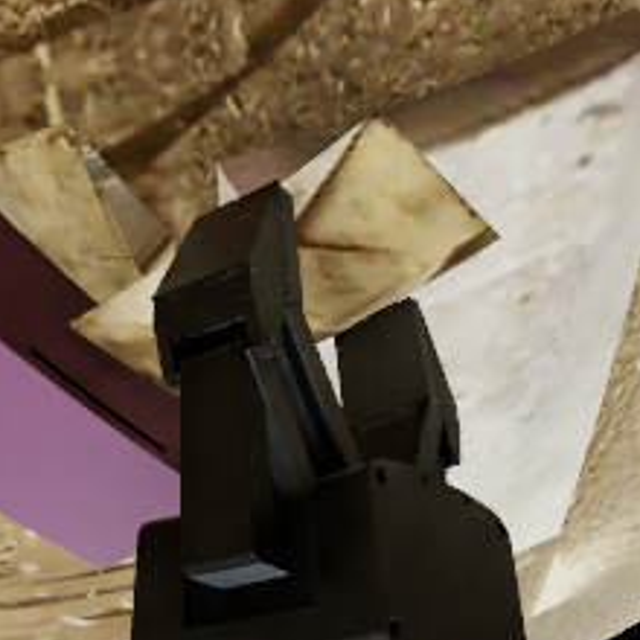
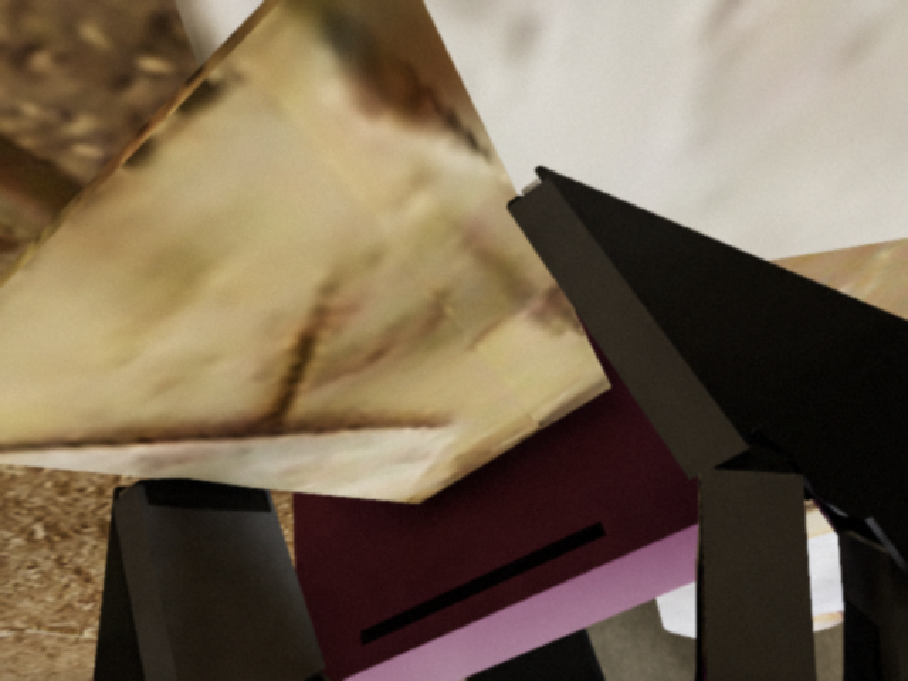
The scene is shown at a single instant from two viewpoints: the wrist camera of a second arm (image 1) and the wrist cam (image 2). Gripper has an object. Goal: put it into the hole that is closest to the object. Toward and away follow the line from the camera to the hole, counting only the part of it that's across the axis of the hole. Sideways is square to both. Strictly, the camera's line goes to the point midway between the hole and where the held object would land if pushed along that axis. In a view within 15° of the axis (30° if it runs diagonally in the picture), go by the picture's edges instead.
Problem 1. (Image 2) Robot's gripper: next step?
Tilt the object's rear end 11.5° up in the image, pivoting on its leading end. Turn it 2.3° clockwise, as seen from its rear end. Move the object 12 mm left and 32 mm down in the image. Then guide it straight in.
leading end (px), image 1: [132, 366]
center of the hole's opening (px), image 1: [103, 406]
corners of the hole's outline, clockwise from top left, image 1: [28, 344], [165, 448], [168, 456], [29, 352]
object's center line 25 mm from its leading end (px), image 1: [201, 332]
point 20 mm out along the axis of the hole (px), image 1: [165, 370]
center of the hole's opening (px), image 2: [475, 586]
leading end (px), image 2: [509, 445]
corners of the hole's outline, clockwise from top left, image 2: [359, 631], [600, 521], [606, 534], [361, 646]
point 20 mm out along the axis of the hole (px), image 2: [434, 567]
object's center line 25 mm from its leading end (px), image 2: [465, 423]
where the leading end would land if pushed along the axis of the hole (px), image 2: [514, 450]
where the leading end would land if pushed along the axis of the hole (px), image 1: [122, 372]
